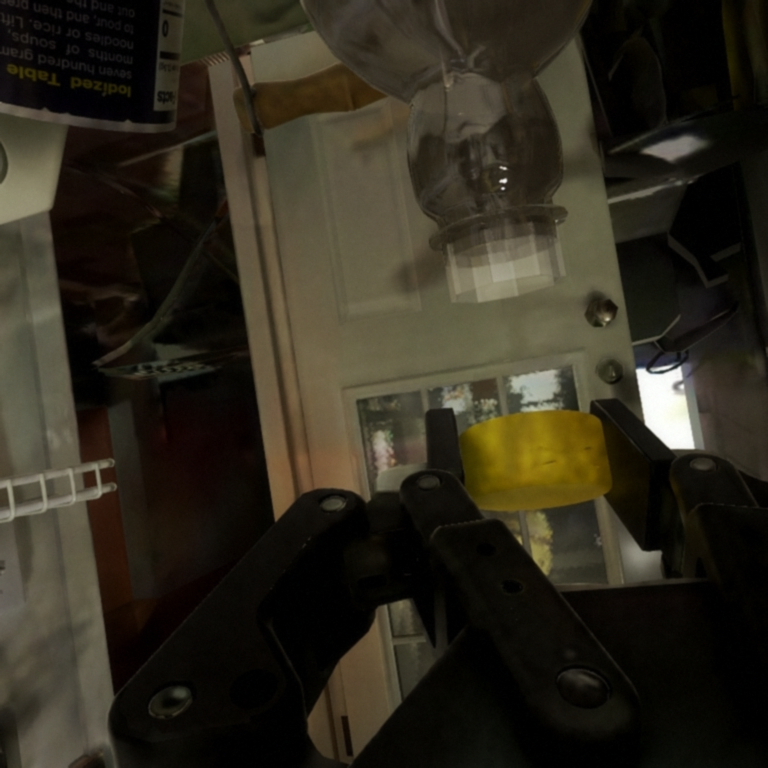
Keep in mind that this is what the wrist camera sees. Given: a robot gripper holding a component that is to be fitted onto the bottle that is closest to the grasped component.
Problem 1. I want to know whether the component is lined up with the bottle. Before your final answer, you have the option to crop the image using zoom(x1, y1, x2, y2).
zoom(260, 150, 660, 550)
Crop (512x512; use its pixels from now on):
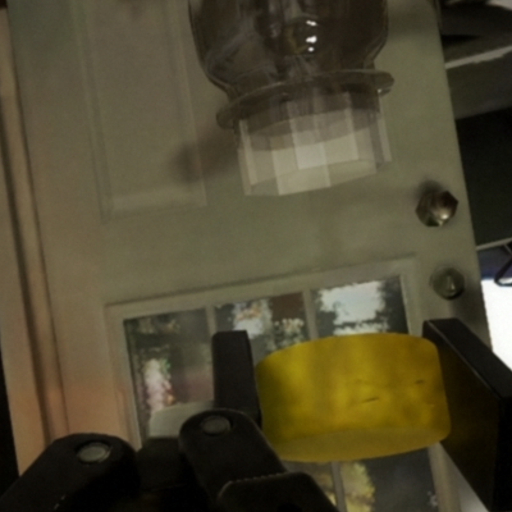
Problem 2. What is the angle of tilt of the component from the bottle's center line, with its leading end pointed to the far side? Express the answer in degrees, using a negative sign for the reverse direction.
19
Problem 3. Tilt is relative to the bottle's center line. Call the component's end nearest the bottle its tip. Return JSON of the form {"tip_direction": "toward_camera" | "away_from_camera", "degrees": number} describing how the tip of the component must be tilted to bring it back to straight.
{"tip_direction": "toward_camera", "degrees": 19}
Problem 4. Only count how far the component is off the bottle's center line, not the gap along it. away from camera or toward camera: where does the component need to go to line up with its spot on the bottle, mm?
away from camera, 2.4 mm
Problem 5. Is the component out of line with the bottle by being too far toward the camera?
Yes
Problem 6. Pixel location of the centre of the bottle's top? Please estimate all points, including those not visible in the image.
[316, 179]
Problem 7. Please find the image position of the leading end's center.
[343, 361]
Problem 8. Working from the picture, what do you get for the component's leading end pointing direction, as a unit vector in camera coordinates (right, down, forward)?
[-0.06, -0.93, 0.36]
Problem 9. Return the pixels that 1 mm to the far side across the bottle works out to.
0.8
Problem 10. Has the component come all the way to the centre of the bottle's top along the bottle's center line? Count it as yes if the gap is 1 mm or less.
no
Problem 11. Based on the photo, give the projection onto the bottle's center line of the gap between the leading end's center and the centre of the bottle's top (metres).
0.0357 m
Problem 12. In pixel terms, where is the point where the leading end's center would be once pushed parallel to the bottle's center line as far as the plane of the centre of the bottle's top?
[312, 178]
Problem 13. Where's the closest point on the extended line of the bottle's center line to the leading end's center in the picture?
[346, 360]
